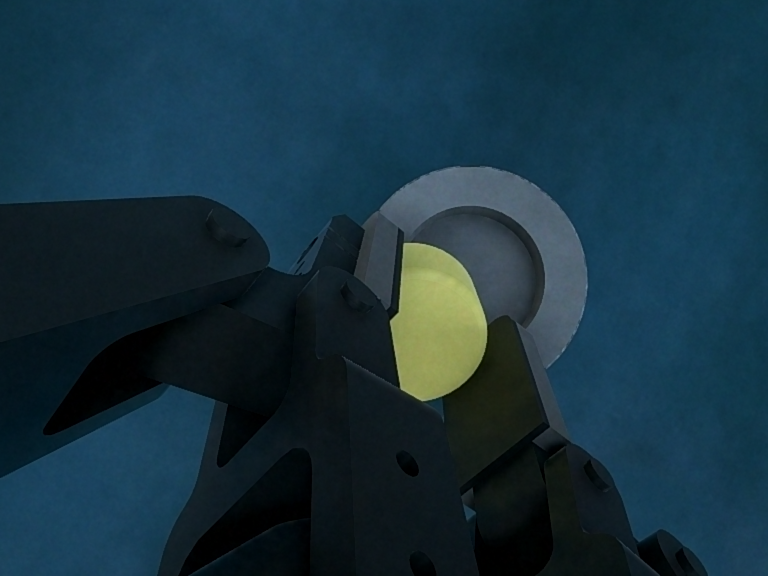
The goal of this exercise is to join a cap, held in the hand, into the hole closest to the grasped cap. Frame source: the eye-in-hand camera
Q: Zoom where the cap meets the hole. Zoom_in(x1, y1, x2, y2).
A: zoom_in(240, 30, 710, 500)
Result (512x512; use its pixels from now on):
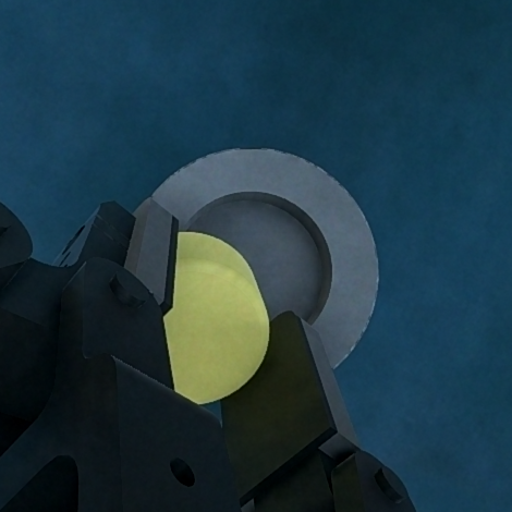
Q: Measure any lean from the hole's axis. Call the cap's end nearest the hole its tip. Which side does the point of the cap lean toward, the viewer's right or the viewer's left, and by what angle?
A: The viewer's left, 2°
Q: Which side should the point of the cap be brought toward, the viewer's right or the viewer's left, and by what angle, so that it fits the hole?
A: The viewer's right, 2°
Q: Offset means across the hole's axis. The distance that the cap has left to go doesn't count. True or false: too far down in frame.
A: True
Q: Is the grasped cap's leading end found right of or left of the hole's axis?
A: Left
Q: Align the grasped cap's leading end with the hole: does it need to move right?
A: Yes
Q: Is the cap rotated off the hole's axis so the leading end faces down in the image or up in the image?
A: Up
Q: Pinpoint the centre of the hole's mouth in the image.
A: [250, 270]
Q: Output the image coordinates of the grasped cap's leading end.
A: [184, 301]
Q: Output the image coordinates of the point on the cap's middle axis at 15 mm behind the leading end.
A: [188, 333]
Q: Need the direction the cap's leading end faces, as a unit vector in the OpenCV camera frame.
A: [0.00, -0.37, 0.93]
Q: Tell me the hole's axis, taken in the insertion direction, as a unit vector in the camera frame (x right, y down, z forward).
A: [0.05, 0.08, 1.00]
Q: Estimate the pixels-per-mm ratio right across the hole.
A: 4.4
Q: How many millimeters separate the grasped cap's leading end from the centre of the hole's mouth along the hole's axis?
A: Hard to tell from nearly end-on: about 0 to 15 mm. A side view would help.
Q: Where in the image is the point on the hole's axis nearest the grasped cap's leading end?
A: [255, 265]
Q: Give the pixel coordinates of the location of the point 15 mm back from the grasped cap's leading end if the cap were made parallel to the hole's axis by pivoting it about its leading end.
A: [184, 297]
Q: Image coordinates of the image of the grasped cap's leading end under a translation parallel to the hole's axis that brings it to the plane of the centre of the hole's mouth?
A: [184, 303]
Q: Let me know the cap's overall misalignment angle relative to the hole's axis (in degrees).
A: 26 deg
